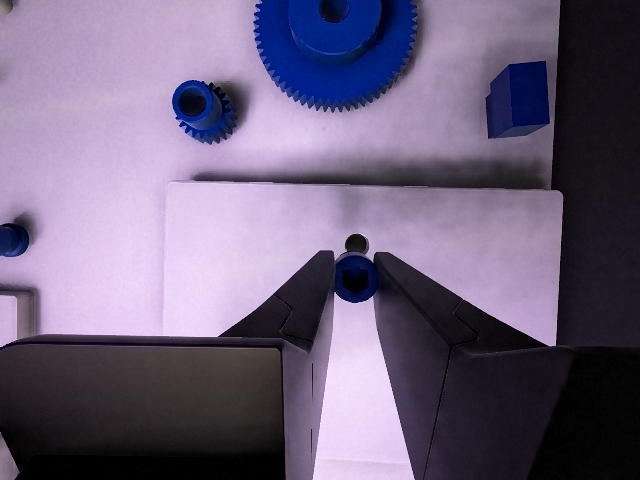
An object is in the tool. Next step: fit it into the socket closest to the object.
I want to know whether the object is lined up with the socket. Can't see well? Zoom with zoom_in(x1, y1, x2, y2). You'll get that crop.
zoom_in(290, 210, 390, 310)
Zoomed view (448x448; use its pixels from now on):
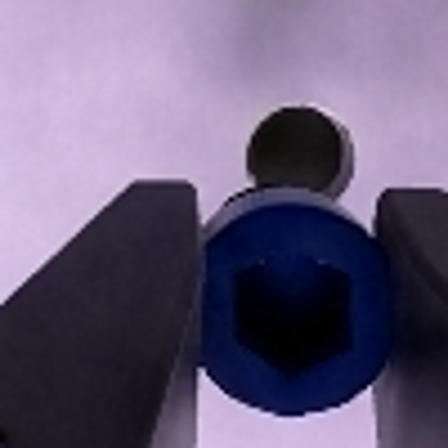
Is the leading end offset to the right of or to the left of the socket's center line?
left
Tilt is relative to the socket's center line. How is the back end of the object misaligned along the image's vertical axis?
Tilted down
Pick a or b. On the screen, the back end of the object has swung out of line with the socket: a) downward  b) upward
a
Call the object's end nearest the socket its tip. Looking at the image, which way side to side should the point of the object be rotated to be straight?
Right
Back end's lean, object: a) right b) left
a
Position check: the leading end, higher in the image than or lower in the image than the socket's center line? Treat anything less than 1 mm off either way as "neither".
lower
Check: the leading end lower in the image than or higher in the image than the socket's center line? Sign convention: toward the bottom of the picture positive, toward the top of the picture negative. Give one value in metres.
0.005
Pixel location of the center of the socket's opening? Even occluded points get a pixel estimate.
(300, 158)
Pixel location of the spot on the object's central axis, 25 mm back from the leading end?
(286, 300)
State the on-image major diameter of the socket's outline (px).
108 px
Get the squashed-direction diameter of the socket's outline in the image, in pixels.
105 px
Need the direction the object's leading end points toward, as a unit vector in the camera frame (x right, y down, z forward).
[0.02, -0.09, 1.00]
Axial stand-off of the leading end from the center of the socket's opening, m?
Unclear from nearly end-on: probably 0.008 to 0.024 m. A look from the side would settle it.
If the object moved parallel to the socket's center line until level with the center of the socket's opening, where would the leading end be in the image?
(260, 221)
